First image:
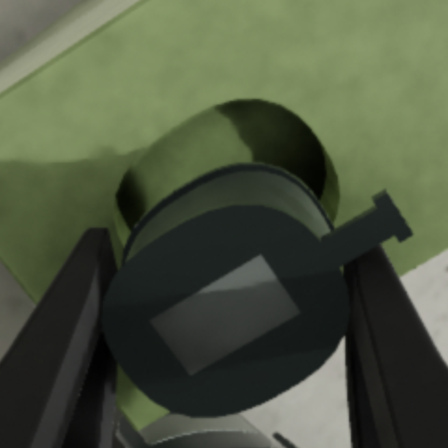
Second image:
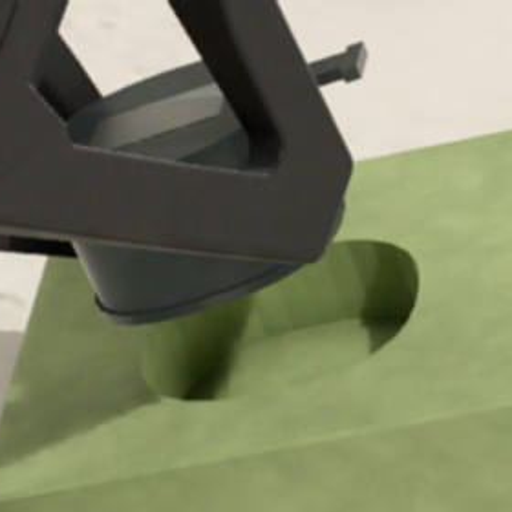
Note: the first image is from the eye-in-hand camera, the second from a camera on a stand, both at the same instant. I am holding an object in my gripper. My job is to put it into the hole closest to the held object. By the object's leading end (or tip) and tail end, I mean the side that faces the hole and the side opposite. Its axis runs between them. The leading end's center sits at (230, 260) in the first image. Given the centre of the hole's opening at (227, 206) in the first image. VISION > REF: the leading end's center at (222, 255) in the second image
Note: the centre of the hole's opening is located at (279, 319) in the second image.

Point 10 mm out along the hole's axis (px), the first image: (233, 227)
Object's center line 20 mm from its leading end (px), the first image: (224, 315)
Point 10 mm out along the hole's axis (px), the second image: (255, 255)
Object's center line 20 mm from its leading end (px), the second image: (158, 120)
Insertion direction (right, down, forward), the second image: [0.31, 0.79, 0.53]
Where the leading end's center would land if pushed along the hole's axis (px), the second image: (254, 338)
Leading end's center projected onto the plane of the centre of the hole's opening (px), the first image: (223, 230)
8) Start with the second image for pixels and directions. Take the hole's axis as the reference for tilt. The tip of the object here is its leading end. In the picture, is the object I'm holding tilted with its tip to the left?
No
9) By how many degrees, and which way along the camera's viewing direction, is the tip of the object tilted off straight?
7° toward the camera
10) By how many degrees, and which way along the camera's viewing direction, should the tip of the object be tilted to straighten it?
7° away from the camera
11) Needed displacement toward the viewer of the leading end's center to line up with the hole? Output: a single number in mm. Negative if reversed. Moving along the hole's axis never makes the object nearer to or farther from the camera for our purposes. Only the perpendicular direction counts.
-2.2
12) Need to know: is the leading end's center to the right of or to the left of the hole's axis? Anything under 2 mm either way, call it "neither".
Left
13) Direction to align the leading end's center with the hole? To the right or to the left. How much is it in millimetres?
Right, 3.8 mm
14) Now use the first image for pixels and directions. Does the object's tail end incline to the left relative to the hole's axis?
Yes
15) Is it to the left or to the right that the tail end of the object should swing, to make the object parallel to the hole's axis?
Right
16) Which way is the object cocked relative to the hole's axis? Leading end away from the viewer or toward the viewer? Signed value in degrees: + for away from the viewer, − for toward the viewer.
+3
